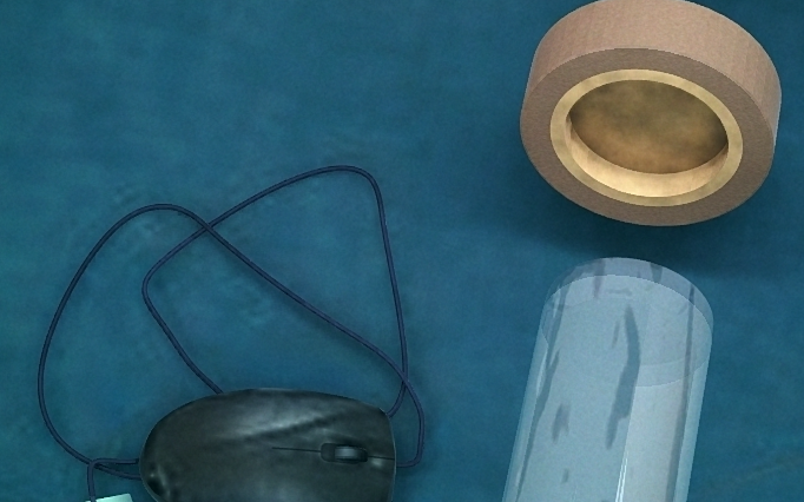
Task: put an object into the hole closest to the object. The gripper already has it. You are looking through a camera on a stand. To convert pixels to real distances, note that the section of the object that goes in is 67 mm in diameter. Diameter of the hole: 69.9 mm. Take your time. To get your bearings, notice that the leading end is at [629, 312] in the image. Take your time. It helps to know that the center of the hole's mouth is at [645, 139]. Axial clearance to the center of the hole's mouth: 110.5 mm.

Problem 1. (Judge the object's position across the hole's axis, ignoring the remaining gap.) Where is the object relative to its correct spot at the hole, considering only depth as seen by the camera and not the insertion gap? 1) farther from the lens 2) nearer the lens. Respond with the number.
2
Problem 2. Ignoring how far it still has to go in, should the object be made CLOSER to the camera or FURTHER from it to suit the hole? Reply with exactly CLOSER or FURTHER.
FURTHER
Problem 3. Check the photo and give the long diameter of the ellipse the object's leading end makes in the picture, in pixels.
169
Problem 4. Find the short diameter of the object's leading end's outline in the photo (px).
107
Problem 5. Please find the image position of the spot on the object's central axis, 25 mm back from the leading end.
[620, 361]
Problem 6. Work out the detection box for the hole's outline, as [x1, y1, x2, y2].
[564, 80, 728, 196]
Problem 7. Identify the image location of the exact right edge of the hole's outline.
[727, 154]
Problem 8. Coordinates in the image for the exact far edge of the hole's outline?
[635, 194]
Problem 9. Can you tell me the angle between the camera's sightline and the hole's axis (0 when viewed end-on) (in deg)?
46
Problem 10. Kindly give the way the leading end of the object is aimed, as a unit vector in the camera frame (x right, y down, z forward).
[0.18, -0.74, 0.65]
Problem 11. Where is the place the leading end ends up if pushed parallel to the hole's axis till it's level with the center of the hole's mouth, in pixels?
[665, 114]
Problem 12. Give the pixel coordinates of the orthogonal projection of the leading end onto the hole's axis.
[609, 336]
